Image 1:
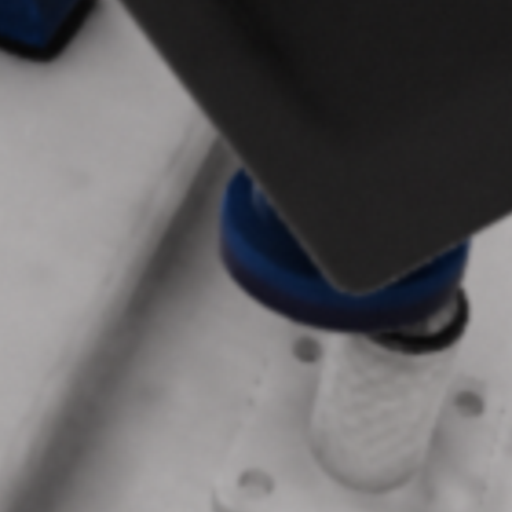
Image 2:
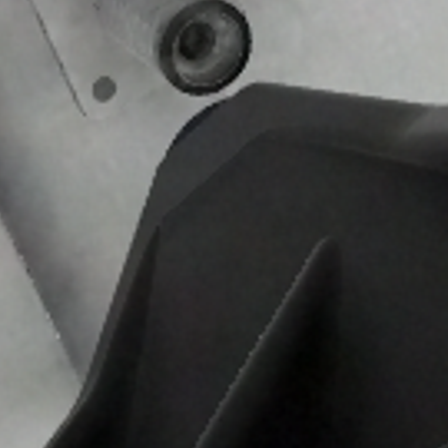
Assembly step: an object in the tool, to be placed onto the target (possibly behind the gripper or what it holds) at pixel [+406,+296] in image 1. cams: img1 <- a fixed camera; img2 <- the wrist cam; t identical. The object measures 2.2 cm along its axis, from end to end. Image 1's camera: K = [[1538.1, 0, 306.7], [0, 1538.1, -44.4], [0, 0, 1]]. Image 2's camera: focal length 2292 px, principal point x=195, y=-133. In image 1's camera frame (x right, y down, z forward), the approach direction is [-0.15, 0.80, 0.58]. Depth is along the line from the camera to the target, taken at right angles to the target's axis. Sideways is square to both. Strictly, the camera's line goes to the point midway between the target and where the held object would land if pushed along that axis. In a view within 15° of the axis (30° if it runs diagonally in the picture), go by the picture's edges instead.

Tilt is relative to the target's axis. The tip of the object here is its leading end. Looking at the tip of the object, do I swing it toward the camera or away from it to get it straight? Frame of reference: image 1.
Away
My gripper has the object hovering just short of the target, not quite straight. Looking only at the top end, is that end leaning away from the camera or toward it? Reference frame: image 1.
Away from the camera.
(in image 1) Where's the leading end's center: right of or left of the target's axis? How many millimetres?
5 mm left
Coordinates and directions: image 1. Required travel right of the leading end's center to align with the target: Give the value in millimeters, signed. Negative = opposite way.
5
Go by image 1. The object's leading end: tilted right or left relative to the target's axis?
Right
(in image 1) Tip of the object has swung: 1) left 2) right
2
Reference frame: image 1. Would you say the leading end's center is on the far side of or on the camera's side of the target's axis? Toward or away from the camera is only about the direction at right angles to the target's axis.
Camera's side
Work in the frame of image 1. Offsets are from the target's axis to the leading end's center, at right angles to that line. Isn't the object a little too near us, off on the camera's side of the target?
Yes
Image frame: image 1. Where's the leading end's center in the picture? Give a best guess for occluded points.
x=340, y=254
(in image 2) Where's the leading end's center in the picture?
x=242, y=179
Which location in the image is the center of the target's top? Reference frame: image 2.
x=208, y=49
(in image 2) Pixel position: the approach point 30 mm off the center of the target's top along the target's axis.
x=381, y=173
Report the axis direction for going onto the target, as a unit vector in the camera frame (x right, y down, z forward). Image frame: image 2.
[-0.41, -0.23, 0.88]
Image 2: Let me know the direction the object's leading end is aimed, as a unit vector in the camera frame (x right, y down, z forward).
[-0.30, -0.15, 0.94]
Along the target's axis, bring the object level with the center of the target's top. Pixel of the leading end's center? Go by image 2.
x=196, y=142
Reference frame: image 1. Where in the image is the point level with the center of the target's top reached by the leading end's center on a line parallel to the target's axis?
x=316, y=356
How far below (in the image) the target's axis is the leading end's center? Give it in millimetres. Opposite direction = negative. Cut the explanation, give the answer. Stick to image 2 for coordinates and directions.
7
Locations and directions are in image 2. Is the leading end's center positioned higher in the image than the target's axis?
No
